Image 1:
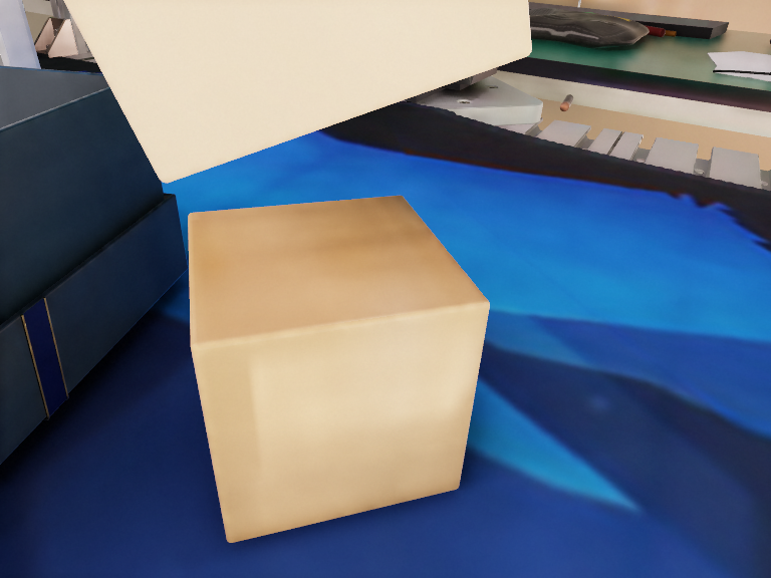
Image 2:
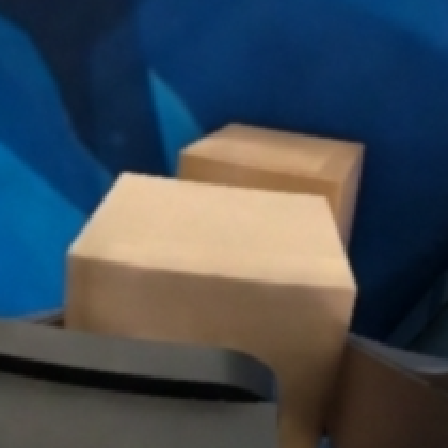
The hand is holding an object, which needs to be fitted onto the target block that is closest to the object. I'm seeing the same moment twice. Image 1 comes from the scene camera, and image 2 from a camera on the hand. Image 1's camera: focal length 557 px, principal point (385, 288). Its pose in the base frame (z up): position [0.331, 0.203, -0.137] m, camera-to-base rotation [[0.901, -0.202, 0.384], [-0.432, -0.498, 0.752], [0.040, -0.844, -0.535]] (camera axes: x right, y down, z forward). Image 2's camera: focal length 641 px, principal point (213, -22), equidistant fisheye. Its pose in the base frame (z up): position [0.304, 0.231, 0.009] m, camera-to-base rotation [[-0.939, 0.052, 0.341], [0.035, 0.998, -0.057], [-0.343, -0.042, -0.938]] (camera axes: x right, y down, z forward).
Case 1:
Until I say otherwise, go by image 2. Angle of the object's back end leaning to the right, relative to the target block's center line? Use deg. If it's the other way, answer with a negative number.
17

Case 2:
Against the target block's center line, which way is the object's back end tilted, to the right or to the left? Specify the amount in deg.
Right, 17 degrees

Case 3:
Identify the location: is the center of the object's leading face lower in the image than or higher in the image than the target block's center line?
Higher

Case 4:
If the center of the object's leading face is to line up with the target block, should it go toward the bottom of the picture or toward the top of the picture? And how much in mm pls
Down, 3 mm

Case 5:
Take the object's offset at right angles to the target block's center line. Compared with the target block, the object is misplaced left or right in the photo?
Right

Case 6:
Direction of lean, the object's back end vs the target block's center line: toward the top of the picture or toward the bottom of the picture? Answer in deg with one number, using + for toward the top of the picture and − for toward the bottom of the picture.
-2
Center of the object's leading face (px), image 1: (316, 75)
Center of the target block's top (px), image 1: (321, 251)
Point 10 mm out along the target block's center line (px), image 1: (321, 212)
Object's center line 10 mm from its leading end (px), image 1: (299, 20)
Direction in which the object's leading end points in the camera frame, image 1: [0.24, 0.77, 0.59]
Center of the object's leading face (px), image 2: (212, 277)
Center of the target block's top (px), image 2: (248, 242)
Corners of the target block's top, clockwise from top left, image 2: (178, 149), (344, 180), (318, 330), (164, 293)
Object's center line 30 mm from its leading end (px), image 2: (205, 326)
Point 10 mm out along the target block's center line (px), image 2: (239, 252)
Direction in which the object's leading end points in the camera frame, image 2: [0.06, 0.01, 1.00]
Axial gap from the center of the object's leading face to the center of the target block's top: 40 mm
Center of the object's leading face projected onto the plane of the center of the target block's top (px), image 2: (251, 234)
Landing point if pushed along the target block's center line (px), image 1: (321, 259)

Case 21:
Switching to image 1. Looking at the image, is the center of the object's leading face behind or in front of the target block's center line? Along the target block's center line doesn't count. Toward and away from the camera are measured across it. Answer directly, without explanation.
In front

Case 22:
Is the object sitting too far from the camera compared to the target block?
No
